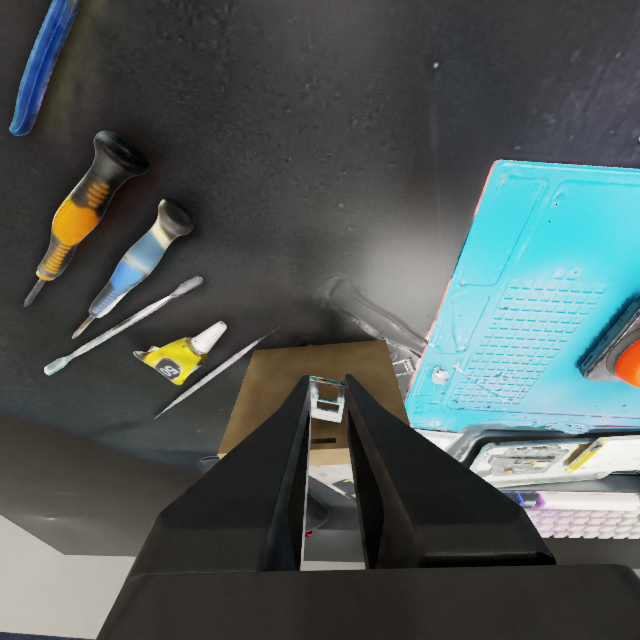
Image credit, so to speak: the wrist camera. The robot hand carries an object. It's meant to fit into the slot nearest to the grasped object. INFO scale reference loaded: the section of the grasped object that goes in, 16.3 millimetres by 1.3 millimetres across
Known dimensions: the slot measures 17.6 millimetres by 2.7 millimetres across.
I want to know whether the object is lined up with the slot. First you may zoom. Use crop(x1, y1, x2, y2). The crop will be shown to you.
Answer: crop(270, 360, 390, 480)
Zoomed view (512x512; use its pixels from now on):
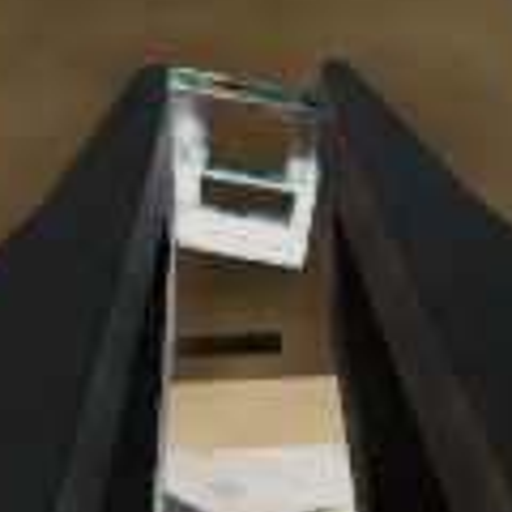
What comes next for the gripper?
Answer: Swing the object's back end 6° left and 12° farther from the camera, pivoting on its leading end. Turn it 10° counterclockwise, as seen from its back end. Shift the object 5.9 mm left and 6.9 mm closer to the camera. Then push it straight in.
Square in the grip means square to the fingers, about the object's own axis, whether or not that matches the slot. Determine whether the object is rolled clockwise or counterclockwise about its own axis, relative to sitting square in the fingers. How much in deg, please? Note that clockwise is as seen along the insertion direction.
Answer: Clockwise, 12°
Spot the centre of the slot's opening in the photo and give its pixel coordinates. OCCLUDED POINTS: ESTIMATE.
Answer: [208, 346]
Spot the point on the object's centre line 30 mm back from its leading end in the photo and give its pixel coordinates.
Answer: [250, 127]
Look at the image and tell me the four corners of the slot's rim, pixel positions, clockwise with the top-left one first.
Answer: [138, 339], [280, 332], [281, 353], [136, 360]
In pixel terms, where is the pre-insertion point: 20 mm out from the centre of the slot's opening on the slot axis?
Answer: [185, 246]
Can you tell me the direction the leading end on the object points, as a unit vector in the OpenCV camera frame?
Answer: [-0.02, 0.70, 0.71]
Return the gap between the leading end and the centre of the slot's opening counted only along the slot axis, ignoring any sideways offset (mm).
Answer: 6.9 mm
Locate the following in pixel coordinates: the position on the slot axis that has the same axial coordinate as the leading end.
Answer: [201, 313]
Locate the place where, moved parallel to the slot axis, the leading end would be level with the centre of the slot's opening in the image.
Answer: [245, 285]
